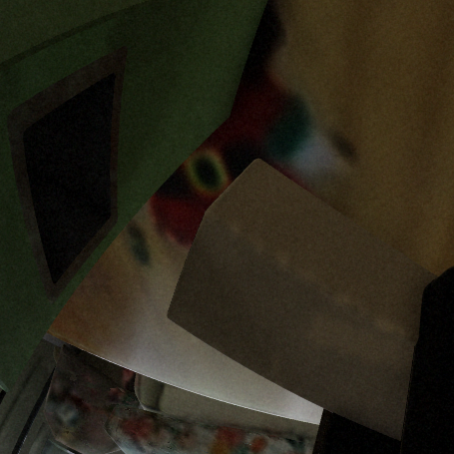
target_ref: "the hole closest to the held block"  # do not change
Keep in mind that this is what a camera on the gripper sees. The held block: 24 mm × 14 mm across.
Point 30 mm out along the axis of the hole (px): (277, 289)
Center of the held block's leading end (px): (205, 240)
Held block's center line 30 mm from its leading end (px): (384, 350)

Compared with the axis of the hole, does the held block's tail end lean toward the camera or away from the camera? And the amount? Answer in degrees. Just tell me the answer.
Away, 4 deg

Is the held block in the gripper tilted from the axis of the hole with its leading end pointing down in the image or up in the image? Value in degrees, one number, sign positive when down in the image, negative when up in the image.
-8
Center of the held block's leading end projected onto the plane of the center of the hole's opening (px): (103, 186)

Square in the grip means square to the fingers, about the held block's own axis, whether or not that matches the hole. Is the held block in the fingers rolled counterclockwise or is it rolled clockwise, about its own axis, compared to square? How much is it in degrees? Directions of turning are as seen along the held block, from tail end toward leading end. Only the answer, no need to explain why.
Clockwise, 3 deg
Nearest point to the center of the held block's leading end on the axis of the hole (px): (188, 247)
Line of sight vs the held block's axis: 82 deg
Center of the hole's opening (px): (75, 184)

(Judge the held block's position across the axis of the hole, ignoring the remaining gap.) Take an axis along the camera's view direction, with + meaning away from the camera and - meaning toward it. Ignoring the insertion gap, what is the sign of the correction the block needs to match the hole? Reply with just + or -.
-

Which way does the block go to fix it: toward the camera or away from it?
Toward the camera, 7.6 mm.

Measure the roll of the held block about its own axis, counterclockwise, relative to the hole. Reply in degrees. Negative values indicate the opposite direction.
-4

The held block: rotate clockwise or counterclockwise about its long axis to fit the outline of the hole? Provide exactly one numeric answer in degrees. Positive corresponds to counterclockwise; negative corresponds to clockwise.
+4
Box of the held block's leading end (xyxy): [164, 154, 257, 318]
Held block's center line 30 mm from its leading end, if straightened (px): (400, 325)
